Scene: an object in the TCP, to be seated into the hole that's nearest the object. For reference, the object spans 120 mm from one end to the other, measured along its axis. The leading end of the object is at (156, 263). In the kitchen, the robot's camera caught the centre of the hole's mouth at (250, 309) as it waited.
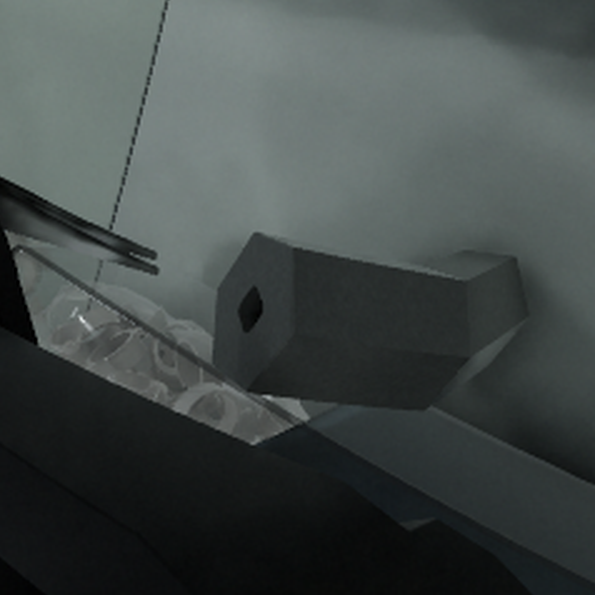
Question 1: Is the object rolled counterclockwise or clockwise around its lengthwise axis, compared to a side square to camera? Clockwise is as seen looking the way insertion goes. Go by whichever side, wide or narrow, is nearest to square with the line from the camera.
Clockwise
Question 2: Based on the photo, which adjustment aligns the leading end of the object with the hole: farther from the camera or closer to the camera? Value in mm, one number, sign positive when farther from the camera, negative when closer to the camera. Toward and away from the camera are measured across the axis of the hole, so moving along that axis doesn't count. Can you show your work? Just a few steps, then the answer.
Leading end at (156, 263), hole at (250, 309)
Gap along the axis ≈ 19.1 mm
Pushed straight in, it lands at (236, 280)
Its miss has a component of 19.9 px farther from the camera
Scale that way ≈ 2.31 px/mm
Offset = 19.9 / 2.31 = 8.6 mm
=> -8.6
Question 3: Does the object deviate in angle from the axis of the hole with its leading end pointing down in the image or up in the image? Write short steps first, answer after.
Leading end at (156, 263)
30 mm back along its center line: (24, 213)
If it were straight, that would be at (18, 231)
The difference has a component of 18.3 px up in the image
At about 5.08 px/mm, that's 18.3 / 5.08 = 3.6 mm
Its rear end leans asin(3.6 / 30) = 7° that way, so its leading end points down in the image
=> Down
